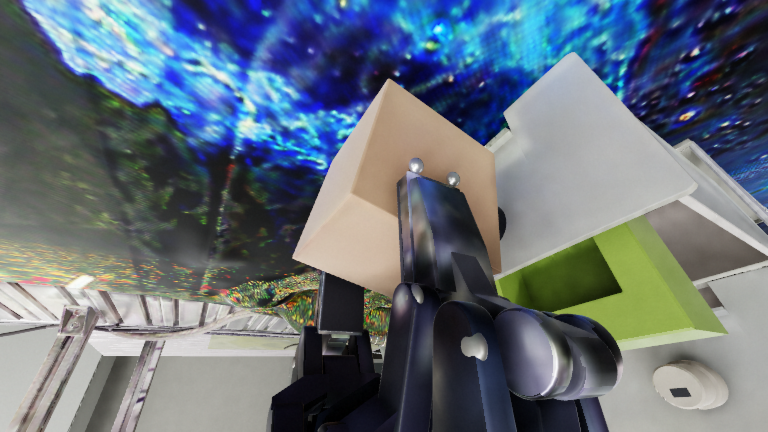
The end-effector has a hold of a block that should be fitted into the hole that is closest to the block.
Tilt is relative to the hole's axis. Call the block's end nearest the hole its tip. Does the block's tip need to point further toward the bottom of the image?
No

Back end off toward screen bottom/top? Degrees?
Toward screen top, 11°

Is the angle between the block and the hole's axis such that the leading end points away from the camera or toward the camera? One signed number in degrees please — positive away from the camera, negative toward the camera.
-7

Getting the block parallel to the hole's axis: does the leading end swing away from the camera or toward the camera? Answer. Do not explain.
away

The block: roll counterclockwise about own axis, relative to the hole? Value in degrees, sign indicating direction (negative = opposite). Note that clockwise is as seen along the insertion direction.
-6

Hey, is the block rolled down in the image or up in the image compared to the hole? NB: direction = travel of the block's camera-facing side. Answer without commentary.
down
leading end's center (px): (447, 231)
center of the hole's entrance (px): (537, 257)
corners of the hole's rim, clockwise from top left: (484, 235), (564, 187), (623, 292), (511, 323)
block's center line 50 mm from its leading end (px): (356, 182)
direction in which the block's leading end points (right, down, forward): [0.84, 0.43, 0.34]
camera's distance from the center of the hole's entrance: 19.0 cm
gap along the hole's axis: 71 mm
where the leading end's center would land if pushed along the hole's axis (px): (536, 256)
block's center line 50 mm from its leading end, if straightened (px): (352, 204)
